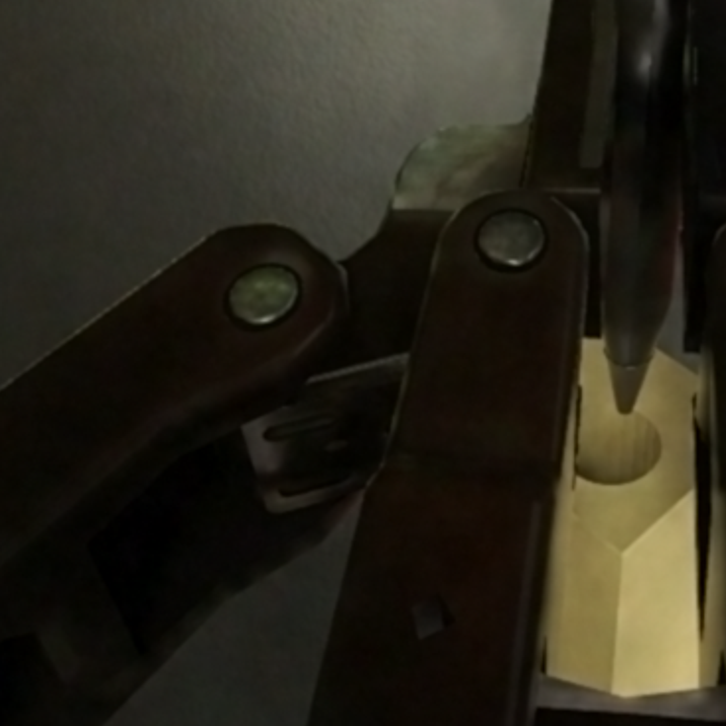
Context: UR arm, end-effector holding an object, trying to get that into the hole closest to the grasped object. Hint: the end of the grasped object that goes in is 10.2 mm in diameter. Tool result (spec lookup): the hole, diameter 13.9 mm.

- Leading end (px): (624, 408)
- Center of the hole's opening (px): (608, 442)
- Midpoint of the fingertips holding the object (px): (651, 12)
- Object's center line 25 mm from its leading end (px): (636, 253)
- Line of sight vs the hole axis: 45 degrees
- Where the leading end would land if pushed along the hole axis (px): (623, 426)
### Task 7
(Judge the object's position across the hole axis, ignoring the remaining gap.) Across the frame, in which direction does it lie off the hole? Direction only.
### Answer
right
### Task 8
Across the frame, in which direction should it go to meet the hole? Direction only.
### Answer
left
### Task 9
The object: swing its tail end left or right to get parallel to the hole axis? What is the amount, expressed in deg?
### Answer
0 degrees
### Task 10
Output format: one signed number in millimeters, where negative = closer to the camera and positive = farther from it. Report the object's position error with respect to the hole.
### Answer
3.1
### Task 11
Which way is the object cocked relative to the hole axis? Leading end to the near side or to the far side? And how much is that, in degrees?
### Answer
0 degrees
